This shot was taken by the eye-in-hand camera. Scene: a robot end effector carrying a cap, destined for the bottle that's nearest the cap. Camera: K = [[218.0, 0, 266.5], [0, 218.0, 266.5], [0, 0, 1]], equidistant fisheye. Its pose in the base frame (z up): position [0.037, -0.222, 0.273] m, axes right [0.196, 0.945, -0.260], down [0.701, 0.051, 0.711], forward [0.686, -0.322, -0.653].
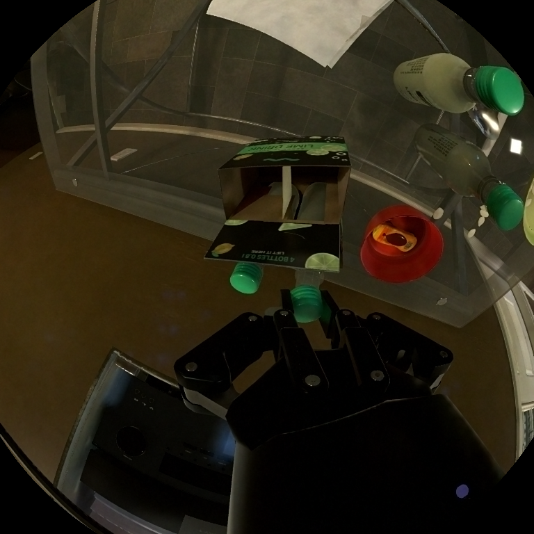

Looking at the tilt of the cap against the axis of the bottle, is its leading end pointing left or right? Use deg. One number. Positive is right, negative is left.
-14

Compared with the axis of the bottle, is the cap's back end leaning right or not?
Yes

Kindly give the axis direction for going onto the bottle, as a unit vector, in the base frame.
[0.00, 0.00, -1.00]

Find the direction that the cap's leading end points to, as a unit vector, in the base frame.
[0.02, -0.26, -0.97]

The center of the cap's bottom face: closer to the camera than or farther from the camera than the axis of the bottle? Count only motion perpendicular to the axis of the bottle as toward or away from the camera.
Closer

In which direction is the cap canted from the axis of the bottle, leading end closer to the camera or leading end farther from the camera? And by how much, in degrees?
Farther, 4°

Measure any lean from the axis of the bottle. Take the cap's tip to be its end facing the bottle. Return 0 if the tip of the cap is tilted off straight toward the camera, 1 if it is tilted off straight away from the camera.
1

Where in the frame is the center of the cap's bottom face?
(304, 295)

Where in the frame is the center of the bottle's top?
(306, 290)

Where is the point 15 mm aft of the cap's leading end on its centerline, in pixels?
(306, 311)

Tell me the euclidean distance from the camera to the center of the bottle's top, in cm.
17.8 cm

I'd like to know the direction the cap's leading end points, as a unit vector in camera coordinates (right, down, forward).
[0.01, -0.69, 0.73]

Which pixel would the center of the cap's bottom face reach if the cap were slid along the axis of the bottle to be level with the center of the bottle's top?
(306, 287)

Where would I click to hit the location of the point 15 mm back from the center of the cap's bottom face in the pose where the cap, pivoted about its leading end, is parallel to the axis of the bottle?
(301, 312)

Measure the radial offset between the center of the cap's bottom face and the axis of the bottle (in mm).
5 mm
